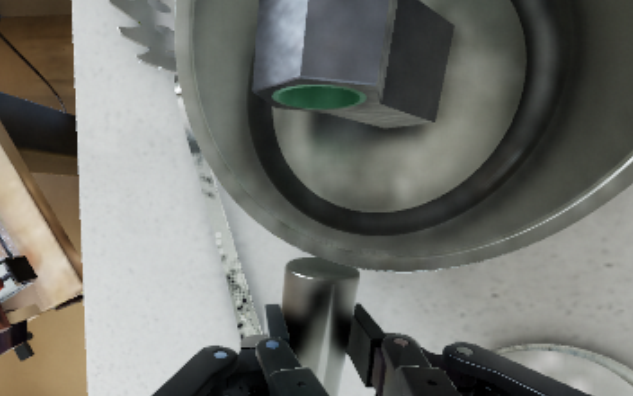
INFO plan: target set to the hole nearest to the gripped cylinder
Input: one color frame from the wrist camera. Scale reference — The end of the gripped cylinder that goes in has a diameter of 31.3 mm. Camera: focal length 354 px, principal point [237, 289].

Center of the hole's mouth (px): [318, 98]
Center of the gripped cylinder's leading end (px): [322, 266]
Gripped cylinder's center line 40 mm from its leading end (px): [311, 348]
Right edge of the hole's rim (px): [360, 99]
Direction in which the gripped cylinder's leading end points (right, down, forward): [0.04, -0.93, -0.37]
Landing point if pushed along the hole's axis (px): [347, 81]
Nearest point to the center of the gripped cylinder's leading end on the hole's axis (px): [300, 255]
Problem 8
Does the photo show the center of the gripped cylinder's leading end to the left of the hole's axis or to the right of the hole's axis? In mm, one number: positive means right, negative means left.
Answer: 11
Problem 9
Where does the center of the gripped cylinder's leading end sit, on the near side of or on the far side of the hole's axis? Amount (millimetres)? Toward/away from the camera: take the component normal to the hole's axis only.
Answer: Can't tell exactly from this view: somewhere between 26 mm to the near side and 13 mm to the near side. I'd look again from closer, or from another side.
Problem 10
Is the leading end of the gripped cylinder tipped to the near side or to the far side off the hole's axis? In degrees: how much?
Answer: Near side, 6.7°
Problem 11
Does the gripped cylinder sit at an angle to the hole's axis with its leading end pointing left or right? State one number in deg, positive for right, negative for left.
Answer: -0.1
